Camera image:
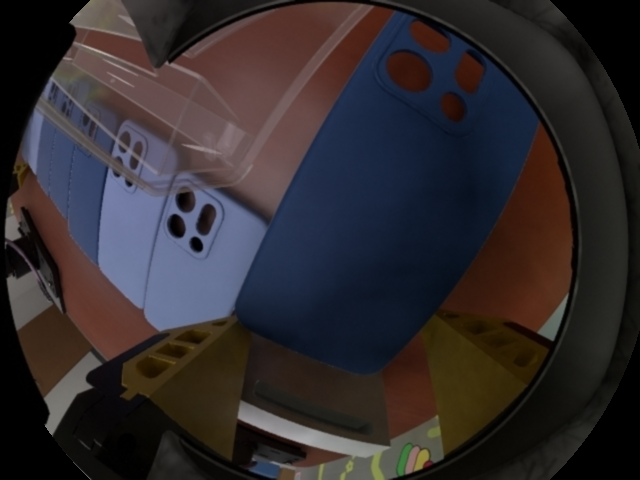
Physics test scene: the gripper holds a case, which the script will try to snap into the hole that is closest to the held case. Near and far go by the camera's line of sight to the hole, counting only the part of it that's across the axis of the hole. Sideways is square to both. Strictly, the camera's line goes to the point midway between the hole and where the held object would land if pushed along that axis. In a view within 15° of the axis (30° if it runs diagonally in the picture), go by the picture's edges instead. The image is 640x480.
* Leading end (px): x=304, y=350
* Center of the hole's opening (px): x=318, y=413
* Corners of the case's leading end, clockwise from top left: x=245, y=314, x=360, y=364, x=362, y=378, x=238, y=327
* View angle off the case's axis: 48°
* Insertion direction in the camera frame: [-0.52, 0.79, 0.31]
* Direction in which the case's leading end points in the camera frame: [-0.48, 0.83, 0.29]
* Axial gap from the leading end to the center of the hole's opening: 29.2 mm
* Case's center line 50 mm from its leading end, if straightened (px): x=374, y=268
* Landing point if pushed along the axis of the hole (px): x=278, y=378
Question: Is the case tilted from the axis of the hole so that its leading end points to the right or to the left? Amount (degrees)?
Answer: Right, 4°
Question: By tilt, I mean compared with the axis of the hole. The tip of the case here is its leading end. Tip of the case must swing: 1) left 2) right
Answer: 1
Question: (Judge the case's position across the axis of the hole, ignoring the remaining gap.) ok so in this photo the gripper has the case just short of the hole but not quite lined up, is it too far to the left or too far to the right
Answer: too far to the left
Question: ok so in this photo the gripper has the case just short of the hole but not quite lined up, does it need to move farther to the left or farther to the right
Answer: farther to the right
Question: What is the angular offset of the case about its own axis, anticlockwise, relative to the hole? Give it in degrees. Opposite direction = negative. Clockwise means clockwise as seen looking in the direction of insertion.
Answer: 2
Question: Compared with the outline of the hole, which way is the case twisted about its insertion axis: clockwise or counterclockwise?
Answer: It's twisted counterclockwise.
